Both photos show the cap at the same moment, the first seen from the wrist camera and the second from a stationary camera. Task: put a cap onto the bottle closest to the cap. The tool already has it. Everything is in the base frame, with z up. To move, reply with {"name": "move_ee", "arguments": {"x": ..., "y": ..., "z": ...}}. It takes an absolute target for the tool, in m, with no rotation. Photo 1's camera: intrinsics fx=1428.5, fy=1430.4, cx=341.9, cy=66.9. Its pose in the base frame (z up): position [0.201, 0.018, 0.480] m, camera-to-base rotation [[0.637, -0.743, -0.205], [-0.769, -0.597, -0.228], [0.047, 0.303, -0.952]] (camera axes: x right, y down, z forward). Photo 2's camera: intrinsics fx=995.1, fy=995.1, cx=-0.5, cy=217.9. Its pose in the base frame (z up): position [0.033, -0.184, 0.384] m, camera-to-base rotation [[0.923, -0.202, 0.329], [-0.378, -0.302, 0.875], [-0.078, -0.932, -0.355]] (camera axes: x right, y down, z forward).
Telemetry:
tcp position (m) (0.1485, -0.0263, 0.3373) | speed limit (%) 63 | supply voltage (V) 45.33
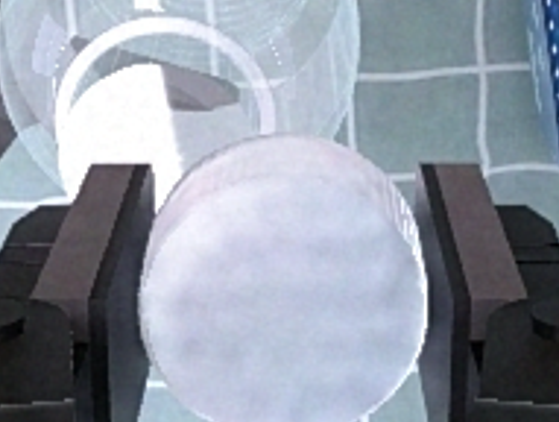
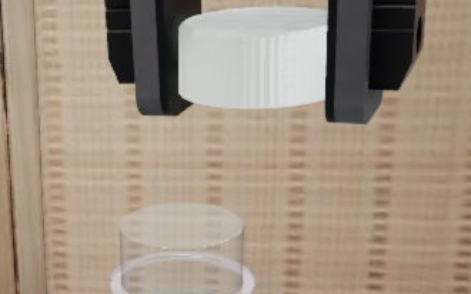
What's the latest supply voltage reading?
45.33 V
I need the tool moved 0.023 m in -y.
{"name": "move_ee", "arguments": {"x": 0.1485, "y": -0.0493, "z": 0.3373}}
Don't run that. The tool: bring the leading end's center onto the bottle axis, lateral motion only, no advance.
{"name": "move_ee", "arguments": {"x": 0.1387, "y": -0.0134, "z": 0.3373}}
